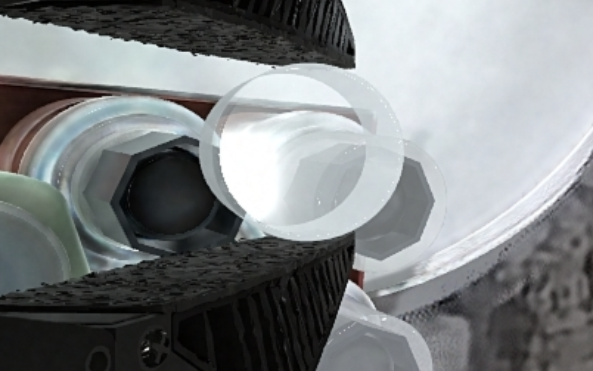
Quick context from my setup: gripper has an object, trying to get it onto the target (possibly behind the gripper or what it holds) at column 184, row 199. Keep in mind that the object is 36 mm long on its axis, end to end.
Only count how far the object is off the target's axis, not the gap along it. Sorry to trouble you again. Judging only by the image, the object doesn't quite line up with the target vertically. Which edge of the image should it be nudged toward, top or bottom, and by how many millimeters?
Bottom, 13.8 mm

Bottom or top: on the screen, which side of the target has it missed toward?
top

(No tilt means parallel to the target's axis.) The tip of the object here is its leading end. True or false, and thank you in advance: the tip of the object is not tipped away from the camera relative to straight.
False

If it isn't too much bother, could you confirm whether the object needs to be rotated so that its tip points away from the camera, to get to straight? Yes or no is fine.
No

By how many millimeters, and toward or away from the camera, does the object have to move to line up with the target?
12.7 mm toward the camera.
